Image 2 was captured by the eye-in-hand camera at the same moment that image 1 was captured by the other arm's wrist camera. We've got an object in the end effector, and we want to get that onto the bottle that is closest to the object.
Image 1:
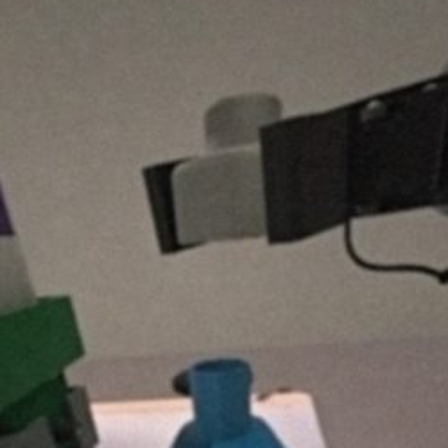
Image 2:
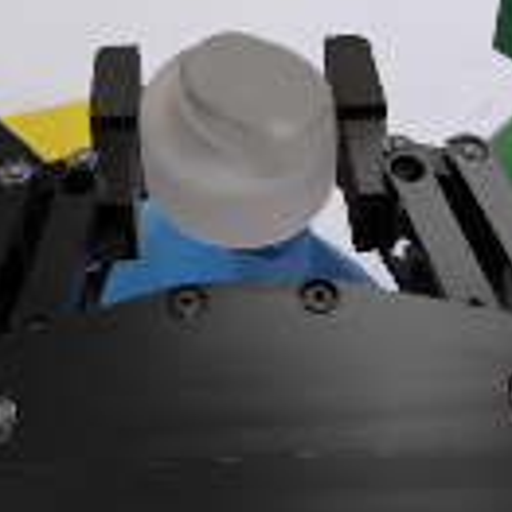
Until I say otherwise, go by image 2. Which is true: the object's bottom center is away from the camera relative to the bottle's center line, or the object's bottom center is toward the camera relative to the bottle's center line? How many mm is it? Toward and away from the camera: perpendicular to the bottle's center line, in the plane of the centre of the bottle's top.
8 mm toward

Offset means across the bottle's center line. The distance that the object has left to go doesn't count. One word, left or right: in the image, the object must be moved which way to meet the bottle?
right

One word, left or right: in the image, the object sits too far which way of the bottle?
left
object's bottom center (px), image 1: [245, 238]
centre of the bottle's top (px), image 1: [218, 365]
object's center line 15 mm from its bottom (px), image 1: [243, 158]
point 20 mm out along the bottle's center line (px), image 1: [212, 286]
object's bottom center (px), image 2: [239, 161]
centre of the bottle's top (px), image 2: [265, 223]
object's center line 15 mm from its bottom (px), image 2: [237, 103]
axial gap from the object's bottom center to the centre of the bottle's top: 30 mm
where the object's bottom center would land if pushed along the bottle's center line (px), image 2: [243, 261]
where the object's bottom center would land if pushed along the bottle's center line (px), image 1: [249, 361]

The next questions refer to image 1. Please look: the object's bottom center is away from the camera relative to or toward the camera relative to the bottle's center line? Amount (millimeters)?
2 mm away

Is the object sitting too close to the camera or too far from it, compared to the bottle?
Too far
